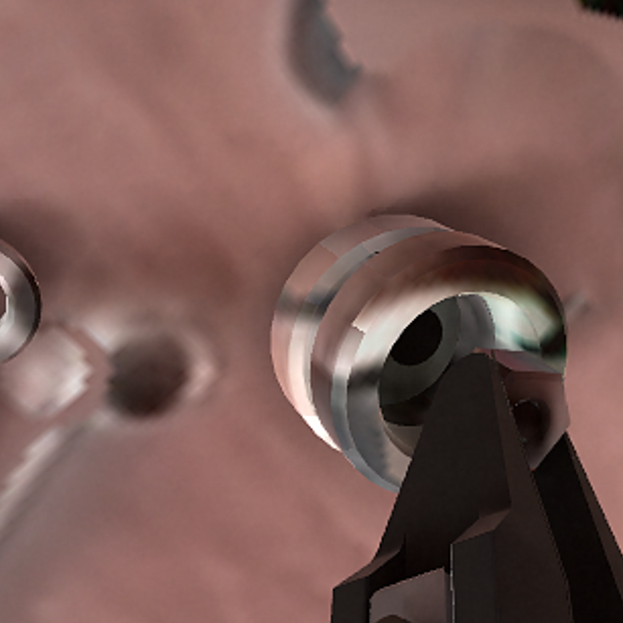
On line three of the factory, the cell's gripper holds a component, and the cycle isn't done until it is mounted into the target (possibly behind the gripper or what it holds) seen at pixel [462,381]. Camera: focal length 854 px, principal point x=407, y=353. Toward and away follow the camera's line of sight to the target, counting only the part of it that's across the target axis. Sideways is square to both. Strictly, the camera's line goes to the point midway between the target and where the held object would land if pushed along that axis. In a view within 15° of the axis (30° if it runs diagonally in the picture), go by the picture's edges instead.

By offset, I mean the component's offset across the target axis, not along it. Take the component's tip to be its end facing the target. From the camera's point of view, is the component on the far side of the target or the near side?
The far side
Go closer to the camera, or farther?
Closer.
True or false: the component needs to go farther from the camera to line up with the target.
False
